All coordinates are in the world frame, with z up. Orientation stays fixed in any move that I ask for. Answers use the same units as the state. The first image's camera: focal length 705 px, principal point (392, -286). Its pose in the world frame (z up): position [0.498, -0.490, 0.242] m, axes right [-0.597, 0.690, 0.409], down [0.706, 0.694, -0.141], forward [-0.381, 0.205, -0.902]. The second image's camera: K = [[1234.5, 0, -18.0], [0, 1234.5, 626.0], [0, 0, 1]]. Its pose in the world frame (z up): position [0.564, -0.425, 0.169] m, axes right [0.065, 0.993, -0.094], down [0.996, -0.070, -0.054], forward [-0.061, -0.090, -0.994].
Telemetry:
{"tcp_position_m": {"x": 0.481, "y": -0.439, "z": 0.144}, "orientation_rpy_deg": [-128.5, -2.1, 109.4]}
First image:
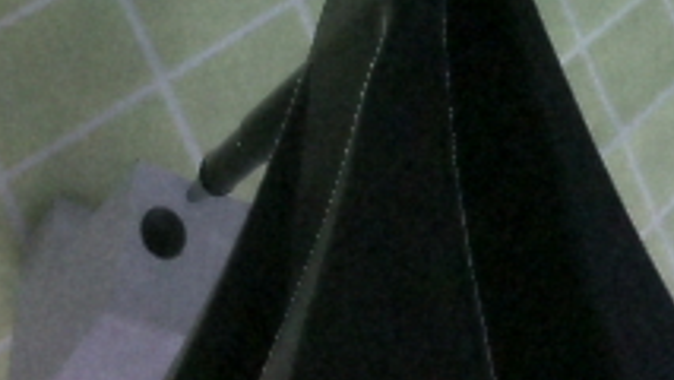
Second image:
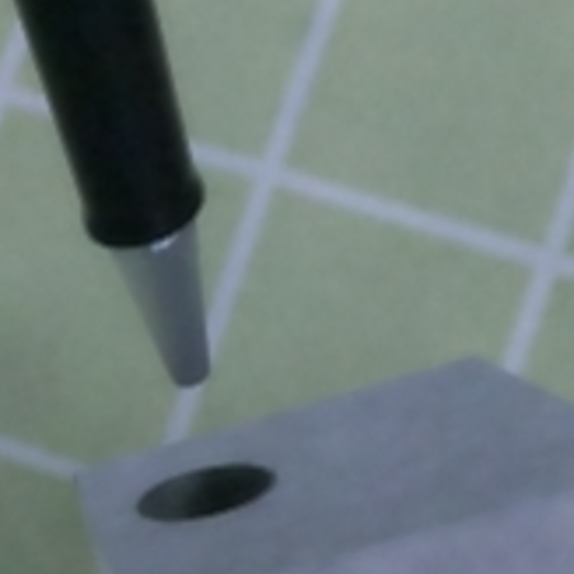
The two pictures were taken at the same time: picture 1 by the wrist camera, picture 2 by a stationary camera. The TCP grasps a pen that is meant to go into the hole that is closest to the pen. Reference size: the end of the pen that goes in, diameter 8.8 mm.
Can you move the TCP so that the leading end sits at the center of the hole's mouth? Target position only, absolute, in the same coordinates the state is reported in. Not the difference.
{"x": 0.490, "y": -0.438, "z": 0.142}

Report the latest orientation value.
[-128.5, -2.1, 109.4]
